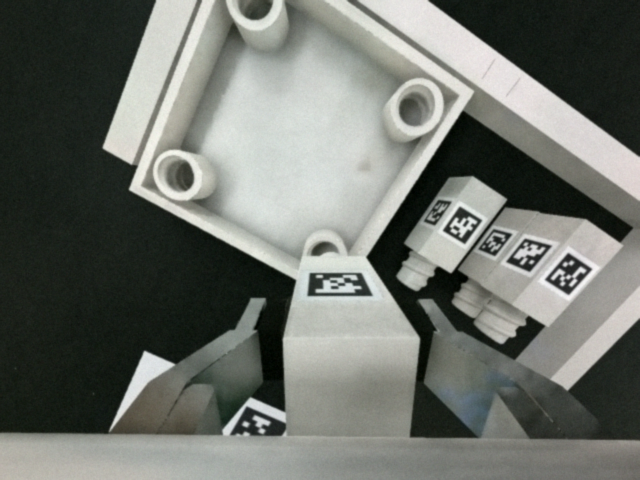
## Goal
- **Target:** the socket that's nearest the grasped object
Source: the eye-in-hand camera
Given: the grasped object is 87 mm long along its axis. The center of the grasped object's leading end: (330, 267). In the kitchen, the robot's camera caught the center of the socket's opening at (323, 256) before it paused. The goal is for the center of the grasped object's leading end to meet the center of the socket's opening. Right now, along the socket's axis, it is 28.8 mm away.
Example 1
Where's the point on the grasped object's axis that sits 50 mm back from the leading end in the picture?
(337, 311)
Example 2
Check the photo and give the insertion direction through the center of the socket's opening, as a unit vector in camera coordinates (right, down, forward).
[0.00, -0.23, 0.97]
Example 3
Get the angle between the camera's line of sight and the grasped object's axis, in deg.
20°
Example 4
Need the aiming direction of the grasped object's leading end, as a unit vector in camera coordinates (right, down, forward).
[-0.01, -0.22, 0.98]
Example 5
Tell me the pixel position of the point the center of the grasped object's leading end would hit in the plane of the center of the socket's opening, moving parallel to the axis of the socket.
(329, 253)
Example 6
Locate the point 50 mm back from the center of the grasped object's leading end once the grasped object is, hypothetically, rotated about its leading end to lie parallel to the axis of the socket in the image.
(336, 312)
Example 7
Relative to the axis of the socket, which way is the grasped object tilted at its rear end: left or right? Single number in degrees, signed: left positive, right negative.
-1
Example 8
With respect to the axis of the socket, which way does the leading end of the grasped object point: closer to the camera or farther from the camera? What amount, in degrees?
0°
